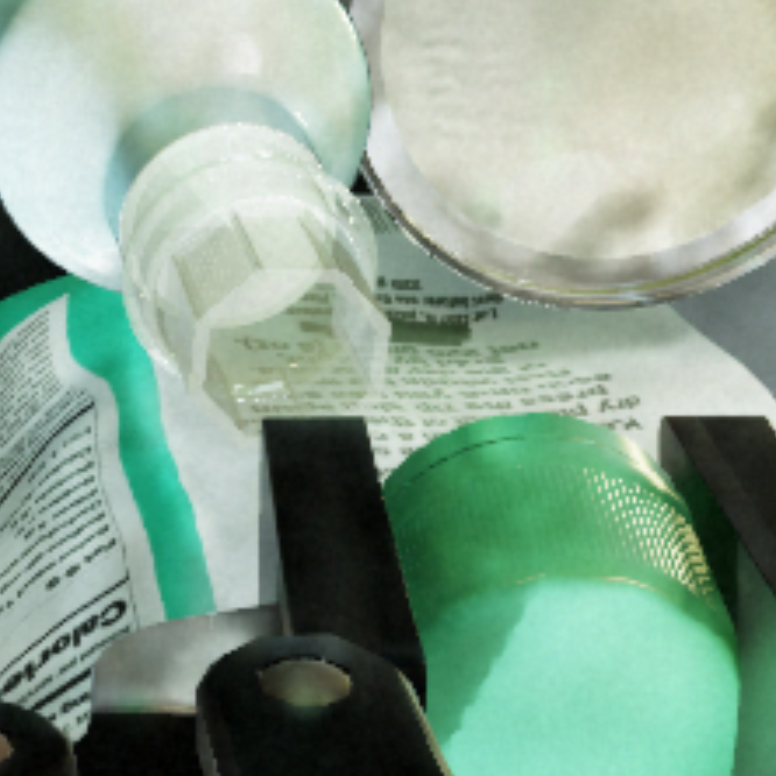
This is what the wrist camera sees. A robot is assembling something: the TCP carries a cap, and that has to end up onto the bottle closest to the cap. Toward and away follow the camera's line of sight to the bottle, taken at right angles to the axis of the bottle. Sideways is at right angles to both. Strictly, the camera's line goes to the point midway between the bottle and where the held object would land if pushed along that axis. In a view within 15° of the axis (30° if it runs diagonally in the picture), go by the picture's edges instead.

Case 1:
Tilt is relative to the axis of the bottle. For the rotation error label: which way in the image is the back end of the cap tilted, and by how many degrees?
Left, 8°

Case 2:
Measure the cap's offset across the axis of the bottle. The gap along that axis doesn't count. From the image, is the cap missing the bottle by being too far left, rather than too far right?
No

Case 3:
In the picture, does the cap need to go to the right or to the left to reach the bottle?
It needs to go to the left.

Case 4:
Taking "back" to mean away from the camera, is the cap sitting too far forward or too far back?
too far forward

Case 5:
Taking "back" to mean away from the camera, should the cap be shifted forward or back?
back

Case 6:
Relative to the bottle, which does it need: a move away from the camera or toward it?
away
